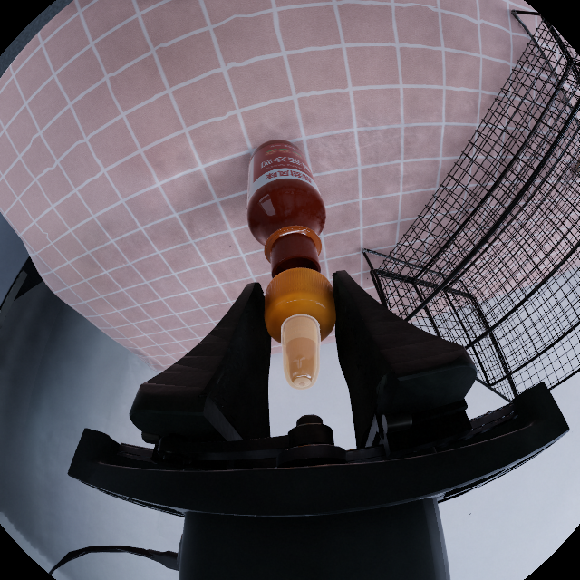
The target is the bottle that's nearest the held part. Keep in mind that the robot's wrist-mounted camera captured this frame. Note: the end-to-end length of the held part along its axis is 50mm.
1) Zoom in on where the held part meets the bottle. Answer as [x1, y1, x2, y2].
[150, 180, 400, 430]
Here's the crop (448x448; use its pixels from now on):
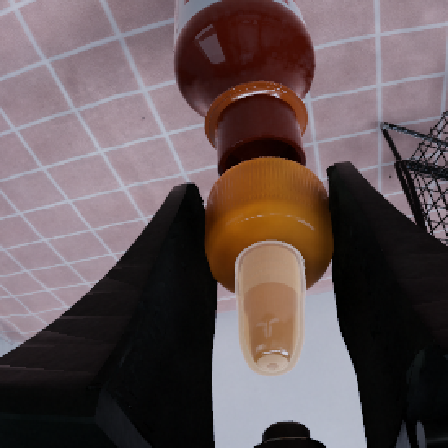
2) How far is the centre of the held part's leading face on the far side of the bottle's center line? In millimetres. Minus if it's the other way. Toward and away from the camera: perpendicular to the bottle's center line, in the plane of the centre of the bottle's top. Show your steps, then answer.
Leading end at [267, 209], bottle at [262, 168]
Gap along the axis ≈ 12.6 mm
Pushed straight on, it lands at [262, 174]
Its miss has a component of 6.0 px away from the camera
Scale that way ≈ 2.44 px/mm
Offset = 6.0 / 2.44 = 2.5 mm
Answer: 2.5
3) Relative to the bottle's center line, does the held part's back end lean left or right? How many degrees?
Left, 3°
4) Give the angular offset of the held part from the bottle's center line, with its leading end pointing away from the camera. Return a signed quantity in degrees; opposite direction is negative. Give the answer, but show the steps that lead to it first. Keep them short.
If it were straight, the held part would be seen about 52° from end-on
It's seen about 36° from end-on
Its back end leans 52 - 36 = 16° towards the camera, so its leading end points away from the camera
Answer: 16
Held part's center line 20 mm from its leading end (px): [271, 261]
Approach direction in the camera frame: [-0.10, -0.76, 0.64]
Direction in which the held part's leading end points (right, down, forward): [-0.01, -0.56, 0.83]
